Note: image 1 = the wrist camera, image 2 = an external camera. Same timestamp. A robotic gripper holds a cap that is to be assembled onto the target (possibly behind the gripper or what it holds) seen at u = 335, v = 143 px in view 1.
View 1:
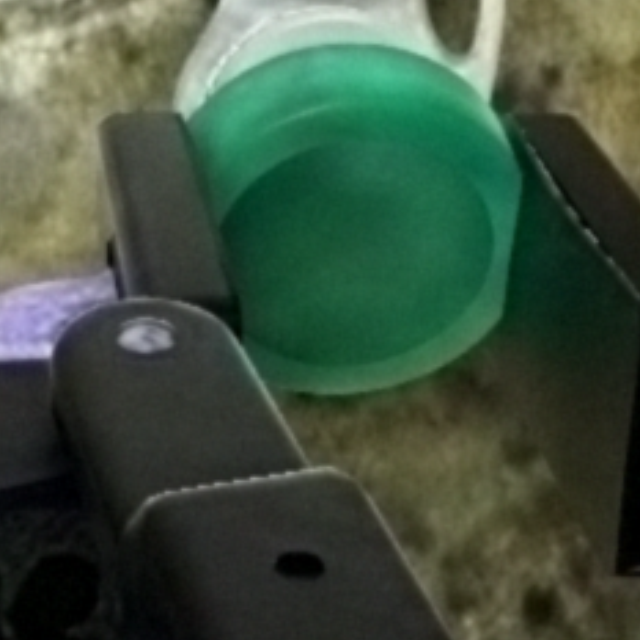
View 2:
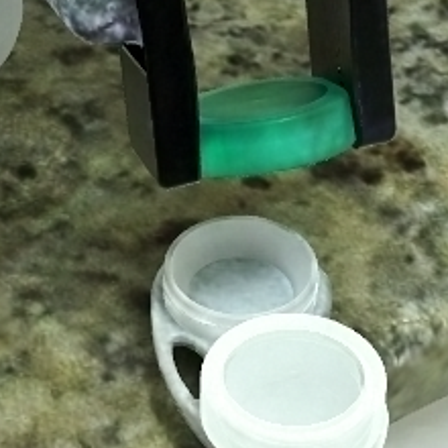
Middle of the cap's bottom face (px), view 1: (333, 191)
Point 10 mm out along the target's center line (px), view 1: (354, 157)
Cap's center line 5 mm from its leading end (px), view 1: (343, 226)
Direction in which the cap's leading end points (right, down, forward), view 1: [-0.04, -0.47, 0.88]
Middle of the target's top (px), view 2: (240, 265)
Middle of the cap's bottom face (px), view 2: (266, 151)
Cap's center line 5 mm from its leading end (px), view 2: (261, 122)
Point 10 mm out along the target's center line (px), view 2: (241, 222)
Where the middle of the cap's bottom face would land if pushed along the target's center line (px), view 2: (262, 256)
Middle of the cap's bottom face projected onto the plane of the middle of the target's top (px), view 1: (291, 154)
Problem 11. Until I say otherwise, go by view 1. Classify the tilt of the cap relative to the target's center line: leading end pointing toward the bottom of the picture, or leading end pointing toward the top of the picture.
Up
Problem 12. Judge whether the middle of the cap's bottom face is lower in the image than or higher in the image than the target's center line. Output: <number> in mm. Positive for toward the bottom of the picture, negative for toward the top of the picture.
1.0
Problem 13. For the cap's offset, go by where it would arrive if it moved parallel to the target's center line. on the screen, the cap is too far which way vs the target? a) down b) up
a
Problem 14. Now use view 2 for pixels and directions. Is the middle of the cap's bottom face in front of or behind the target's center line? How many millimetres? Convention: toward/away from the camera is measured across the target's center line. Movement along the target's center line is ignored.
Behind, 2.5 mm
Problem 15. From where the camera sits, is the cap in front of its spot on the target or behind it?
behind
